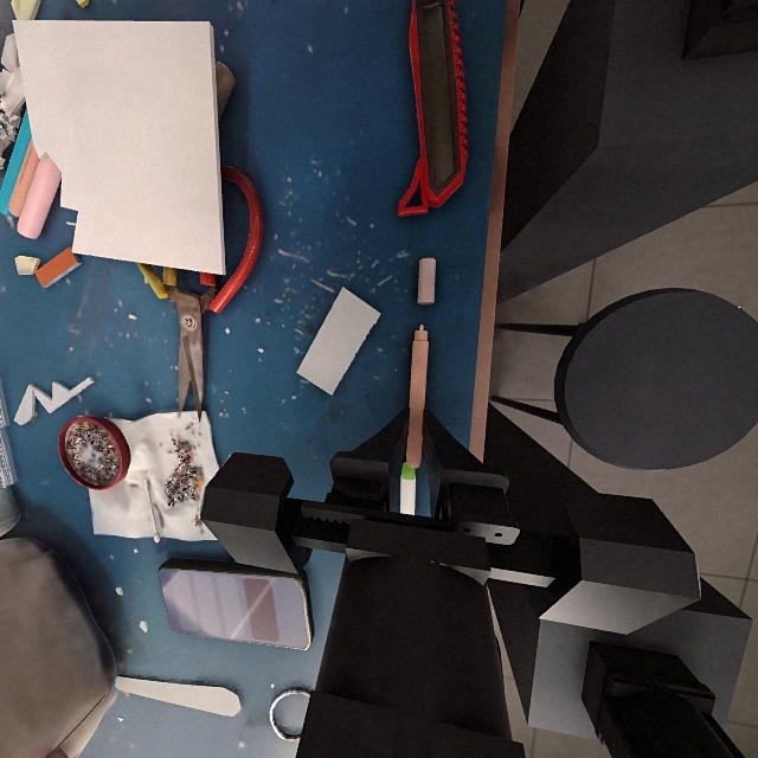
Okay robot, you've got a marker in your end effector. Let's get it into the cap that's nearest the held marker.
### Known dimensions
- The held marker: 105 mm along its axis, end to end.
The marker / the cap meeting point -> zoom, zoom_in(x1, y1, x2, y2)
zoom_in(350, 280, 470, 400)
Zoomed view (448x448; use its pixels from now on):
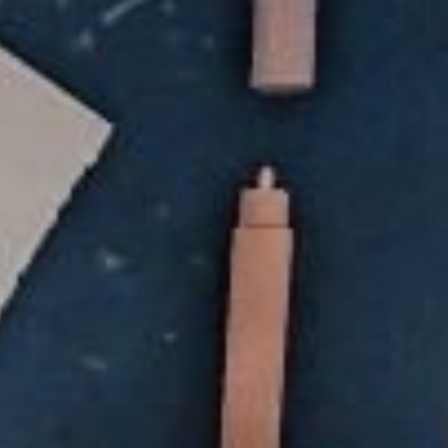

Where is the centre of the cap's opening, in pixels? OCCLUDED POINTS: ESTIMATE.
(281, 88)

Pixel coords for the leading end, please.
(266, 168)

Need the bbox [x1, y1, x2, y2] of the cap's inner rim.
[255, 84, 307, 92]

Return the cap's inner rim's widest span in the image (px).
52 px

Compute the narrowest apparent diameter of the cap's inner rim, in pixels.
8 px

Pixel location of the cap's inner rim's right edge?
(307, 88)

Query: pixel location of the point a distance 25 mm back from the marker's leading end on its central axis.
(258, 295)

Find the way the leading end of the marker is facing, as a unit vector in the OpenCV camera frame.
[0.05, -1.00, -0.04]

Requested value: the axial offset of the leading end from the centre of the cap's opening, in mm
14.8 mm

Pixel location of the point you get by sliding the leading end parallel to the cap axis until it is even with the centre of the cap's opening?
(269, 90)

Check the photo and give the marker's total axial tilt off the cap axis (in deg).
7 degrees

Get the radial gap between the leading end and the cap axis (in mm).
3.0 mm
